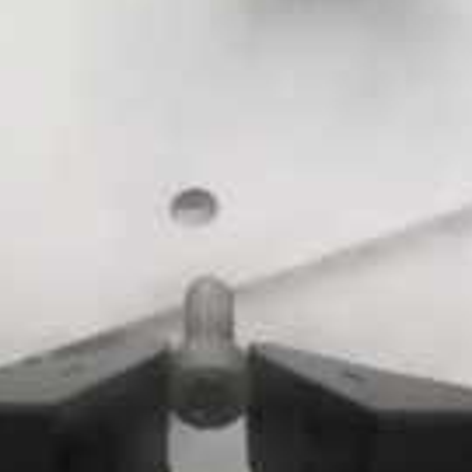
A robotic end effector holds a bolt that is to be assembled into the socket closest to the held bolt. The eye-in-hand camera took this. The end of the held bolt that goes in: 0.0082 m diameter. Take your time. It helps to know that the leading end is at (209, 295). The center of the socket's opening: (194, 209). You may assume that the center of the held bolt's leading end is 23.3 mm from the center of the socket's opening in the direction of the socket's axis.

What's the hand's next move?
Tilt the bolt's tail end 5° right and 8° away from the camera, pivoting on its leading end. Move the bolt 1.9 mm towards the camera. Then slide it straight in.
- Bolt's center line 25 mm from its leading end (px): (208, 385)
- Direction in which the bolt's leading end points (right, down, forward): [0.05, -0.55, 0.84]
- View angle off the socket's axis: 36°
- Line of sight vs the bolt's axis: 33°
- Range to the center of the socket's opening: 19.1 cm
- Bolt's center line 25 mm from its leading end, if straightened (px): (226, 400)
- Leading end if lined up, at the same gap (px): (206, 288)
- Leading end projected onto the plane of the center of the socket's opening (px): (196, 216)
